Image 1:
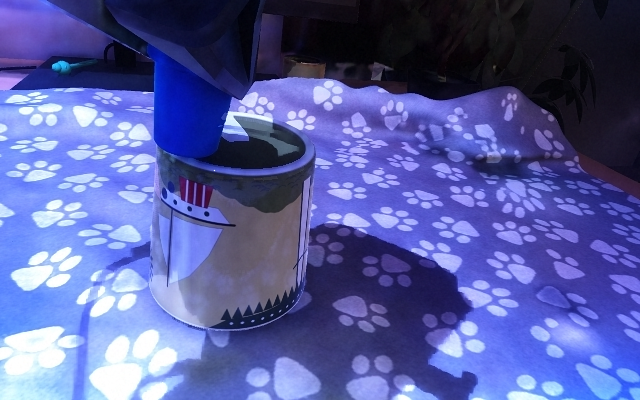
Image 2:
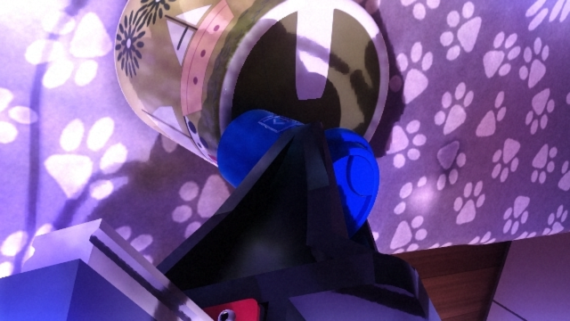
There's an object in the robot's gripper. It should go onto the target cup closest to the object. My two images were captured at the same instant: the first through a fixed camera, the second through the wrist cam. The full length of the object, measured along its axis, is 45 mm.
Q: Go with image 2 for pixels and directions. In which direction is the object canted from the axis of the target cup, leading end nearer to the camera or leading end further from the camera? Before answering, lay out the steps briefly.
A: If it were straight, the object would be seen about 35° from end-on
It's seen about 43° from end-on
Its back end leans 43 - 35 = 8° further from the camera, so its leading end points nearer to the camera
Answer: nearer
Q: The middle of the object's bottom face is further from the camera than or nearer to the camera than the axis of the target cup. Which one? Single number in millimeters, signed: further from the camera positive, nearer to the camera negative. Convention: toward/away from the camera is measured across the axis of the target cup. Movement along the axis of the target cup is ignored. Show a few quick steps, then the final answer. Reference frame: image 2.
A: Image 2: leading end at (247, 146), target cup at (310, 98)
Image 1: leading end at (186, 144), target cup at (239, 139)
Let g be the gap along the axis, d the offset away from image 2's camera, and s the offset downward in image 2
s ≈ 24.7 mm
In image 2 it looks -13.6 mm out along the axis: 0.63 g + 0.78 d - 0.07 s = -13.6
In image 1 it looks -3.6 mm out along the axis: 0.93 g - 0.06 d - 0.36 s = -3.6
Solving: g = 4.5 mm, d = -18.8 mm
Answer: -18.8
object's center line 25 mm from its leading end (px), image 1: (194, 89)
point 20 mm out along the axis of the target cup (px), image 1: (240, 100)
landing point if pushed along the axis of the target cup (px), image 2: (241, 142)
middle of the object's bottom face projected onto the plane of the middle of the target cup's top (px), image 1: (186, 154)
